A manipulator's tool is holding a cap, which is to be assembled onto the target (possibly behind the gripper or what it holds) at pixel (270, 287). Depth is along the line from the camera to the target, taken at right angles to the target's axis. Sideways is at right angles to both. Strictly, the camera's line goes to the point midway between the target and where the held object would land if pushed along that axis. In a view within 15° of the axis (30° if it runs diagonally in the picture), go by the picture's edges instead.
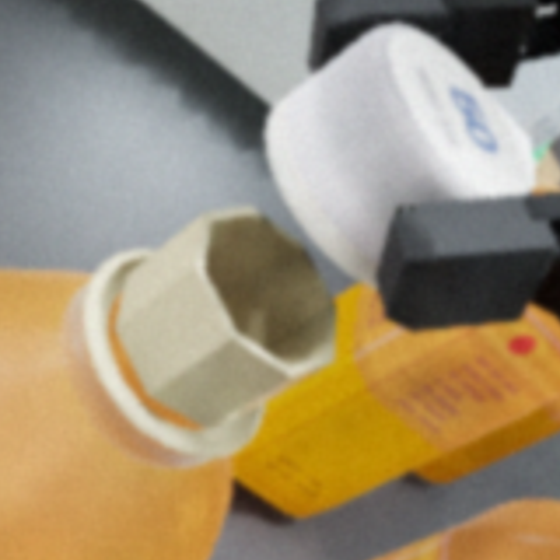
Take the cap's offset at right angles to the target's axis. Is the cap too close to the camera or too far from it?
Too far
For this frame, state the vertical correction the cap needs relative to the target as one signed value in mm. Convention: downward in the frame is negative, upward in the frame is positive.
-4.4 mm
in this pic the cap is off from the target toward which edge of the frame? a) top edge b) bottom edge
a
